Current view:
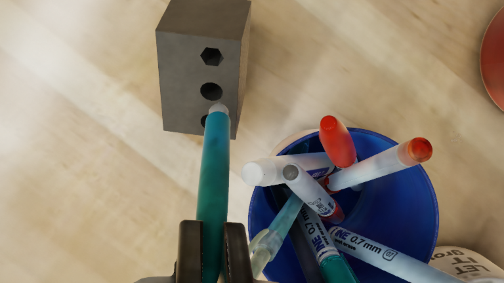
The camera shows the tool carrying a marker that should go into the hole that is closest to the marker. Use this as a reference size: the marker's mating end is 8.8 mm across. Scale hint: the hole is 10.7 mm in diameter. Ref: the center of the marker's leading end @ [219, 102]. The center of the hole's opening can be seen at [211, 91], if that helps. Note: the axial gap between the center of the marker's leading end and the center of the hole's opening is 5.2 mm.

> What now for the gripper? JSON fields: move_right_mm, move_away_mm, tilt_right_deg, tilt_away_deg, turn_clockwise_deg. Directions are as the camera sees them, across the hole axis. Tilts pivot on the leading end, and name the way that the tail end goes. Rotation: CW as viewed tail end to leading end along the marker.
{"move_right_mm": -4.8, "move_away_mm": -0.6, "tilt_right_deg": -6, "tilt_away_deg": 8, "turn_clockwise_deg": 0}
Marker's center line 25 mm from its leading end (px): [217, 135]
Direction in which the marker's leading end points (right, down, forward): [-0.02, -0.61, 0.79]
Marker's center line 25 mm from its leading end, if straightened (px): [209, 139]
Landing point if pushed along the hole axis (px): [221, 95]
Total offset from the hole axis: 0.48 cm
